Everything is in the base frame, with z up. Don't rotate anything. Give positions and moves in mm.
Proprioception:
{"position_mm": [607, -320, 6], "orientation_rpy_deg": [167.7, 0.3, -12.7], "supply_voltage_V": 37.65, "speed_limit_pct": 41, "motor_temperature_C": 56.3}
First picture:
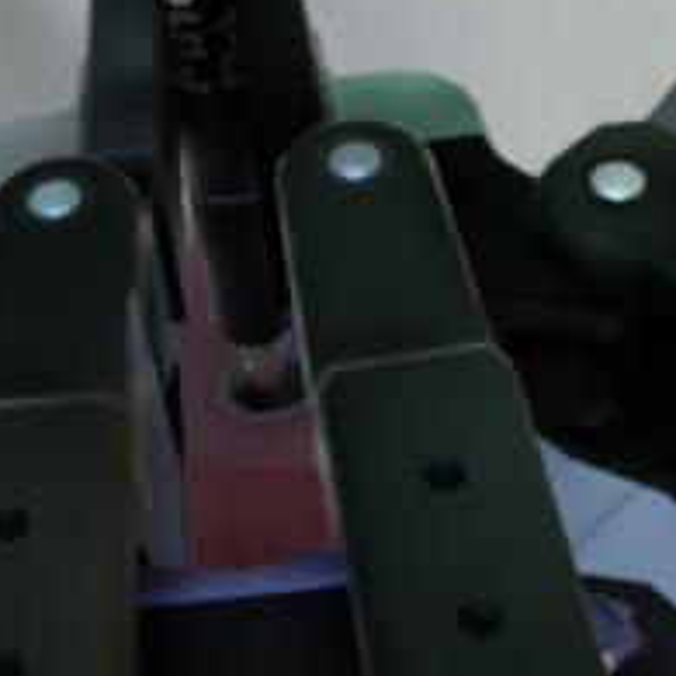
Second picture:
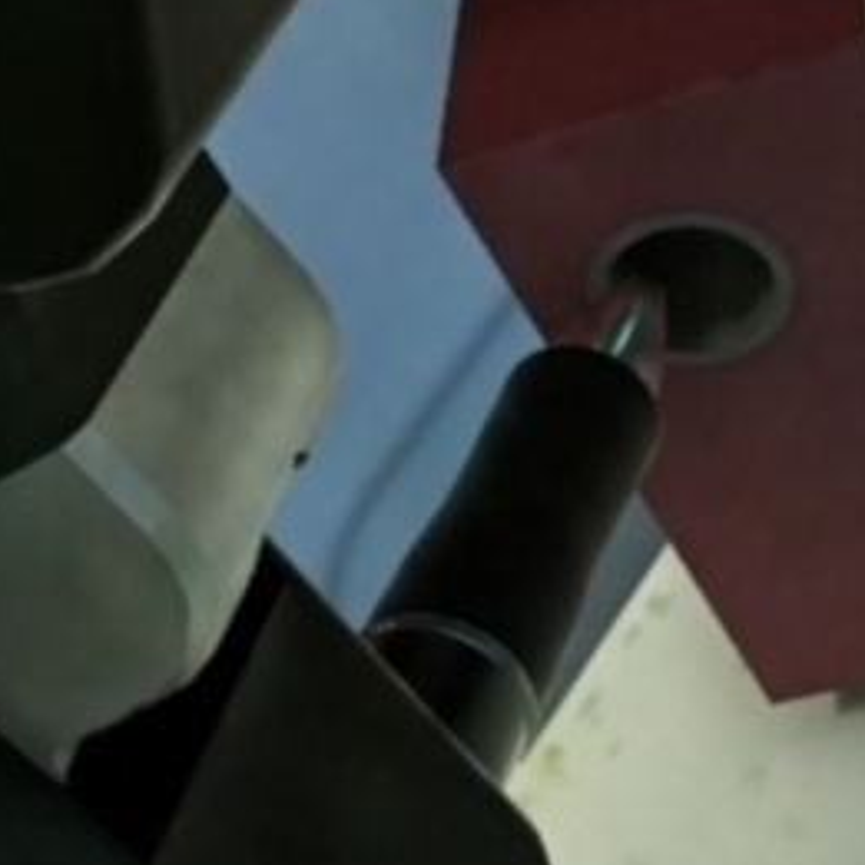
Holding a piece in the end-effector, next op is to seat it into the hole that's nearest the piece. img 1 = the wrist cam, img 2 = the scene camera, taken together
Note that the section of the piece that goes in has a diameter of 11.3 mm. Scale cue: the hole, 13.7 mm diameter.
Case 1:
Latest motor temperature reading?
56.3 C
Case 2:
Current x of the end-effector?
607
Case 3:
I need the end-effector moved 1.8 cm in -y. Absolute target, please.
[607, -338, 6]
